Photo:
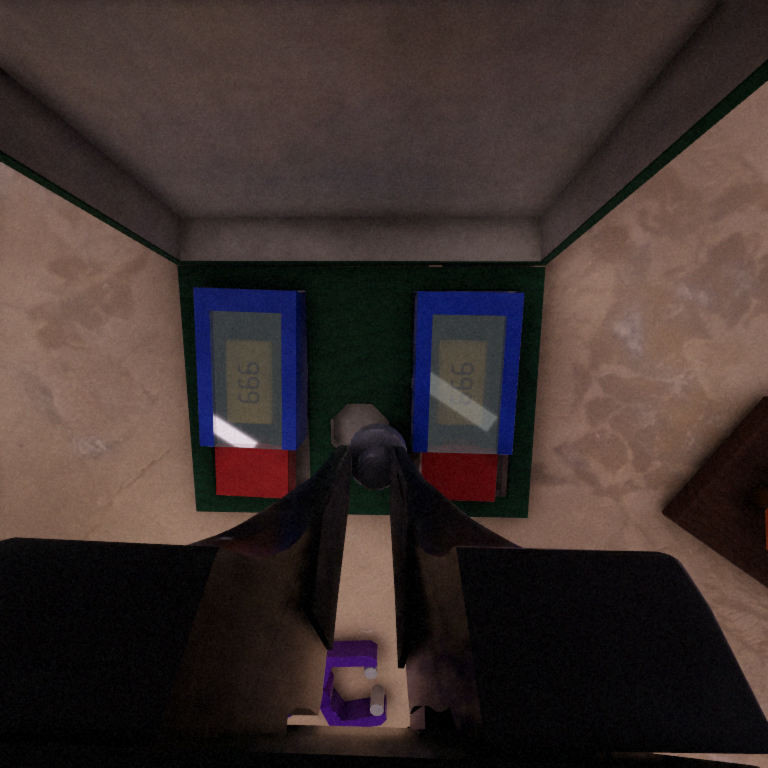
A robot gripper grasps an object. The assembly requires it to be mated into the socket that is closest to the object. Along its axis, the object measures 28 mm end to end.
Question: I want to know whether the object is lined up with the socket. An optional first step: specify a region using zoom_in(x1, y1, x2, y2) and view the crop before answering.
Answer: zoom_in(290, 330, 460, 500)
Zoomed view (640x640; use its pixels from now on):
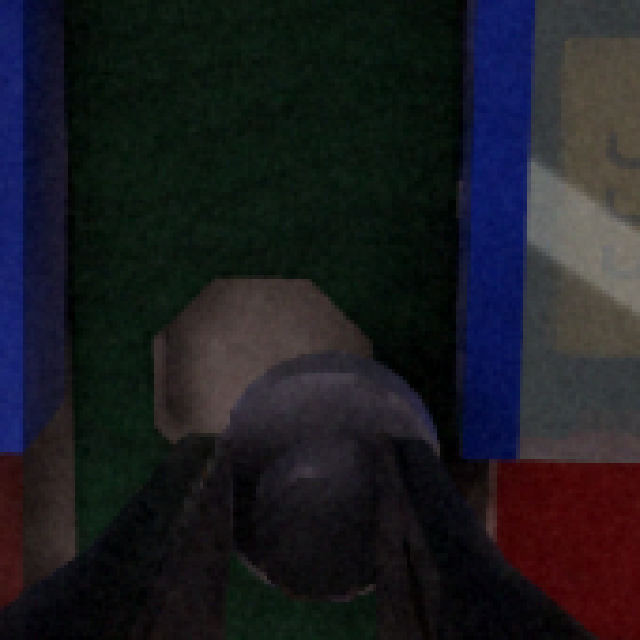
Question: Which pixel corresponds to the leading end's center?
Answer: [330, 456]
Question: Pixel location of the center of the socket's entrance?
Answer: [261, 386]
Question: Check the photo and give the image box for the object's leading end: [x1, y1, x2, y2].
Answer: [221, 349, 438, 560]
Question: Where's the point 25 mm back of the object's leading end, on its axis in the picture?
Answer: [322, 527]
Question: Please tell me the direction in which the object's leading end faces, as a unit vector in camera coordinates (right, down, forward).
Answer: [0.01, -0.10, 0.99]
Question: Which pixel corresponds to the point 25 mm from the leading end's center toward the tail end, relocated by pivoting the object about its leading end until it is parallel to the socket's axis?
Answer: [318, 538]
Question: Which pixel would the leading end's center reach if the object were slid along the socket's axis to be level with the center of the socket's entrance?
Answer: [336, 410]
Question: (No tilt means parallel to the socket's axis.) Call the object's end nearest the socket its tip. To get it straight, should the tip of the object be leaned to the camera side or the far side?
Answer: Lean it 3° to the camera side.
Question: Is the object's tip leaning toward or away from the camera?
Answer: It's leaning away from the camera.
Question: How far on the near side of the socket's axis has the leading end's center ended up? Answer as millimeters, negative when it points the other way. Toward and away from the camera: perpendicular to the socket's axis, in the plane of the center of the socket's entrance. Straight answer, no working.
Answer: -0.9
